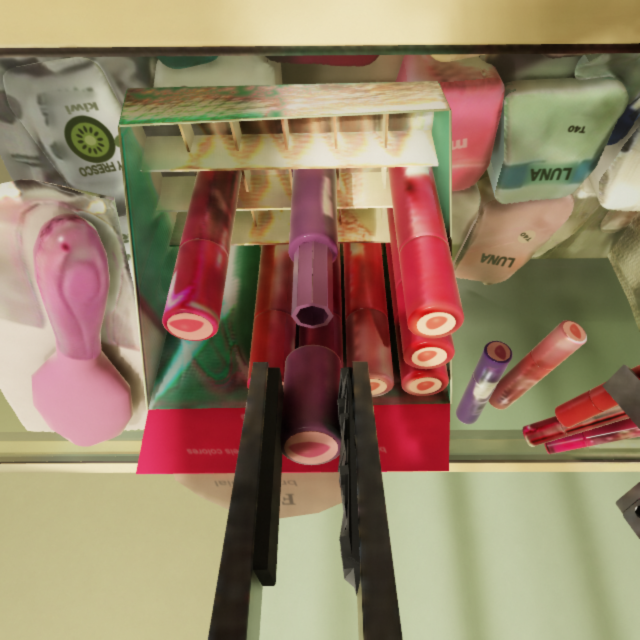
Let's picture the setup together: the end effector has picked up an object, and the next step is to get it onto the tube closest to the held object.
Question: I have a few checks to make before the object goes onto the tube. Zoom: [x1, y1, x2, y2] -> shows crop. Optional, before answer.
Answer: [170, 250, 460, 540]
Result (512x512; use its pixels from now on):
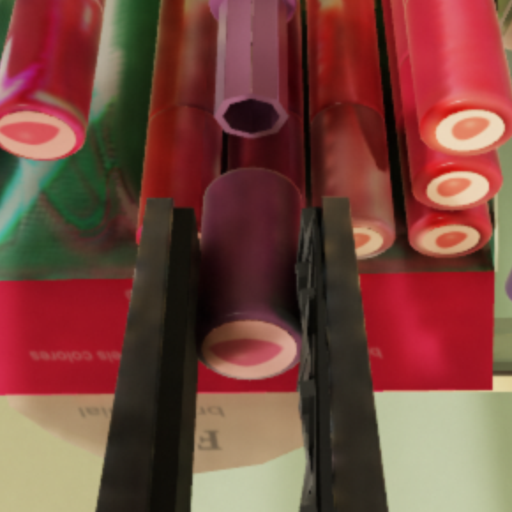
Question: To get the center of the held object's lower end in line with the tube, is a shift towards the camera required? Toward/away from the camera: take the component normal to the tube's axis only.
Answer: yes
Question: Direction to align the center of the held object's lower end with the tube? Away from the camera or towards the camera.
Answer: towards
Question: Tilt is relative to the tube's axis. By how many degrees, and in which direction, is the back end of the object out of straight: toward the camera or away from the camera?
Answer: 12.7°, toward the camera
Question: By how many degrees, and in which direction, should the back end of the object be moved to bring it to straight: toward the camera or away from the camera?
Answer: 12.7°, away from the camera
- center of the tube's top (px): (251, 116)
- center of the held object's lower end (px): (252, 202)
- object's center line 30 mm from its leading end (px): (249, 348)
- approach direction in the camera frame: [0.00, -0.80, 0.60]
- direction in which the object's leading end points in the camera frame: [0.01, -0.64, 0.76]
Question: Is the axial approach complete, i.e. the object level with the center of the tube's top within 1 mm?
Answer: no
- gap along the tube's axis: 13.5 mm
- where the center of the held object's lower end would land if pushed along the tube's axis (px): (253, 138)
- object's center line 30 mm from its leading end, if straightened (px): (250, 371)
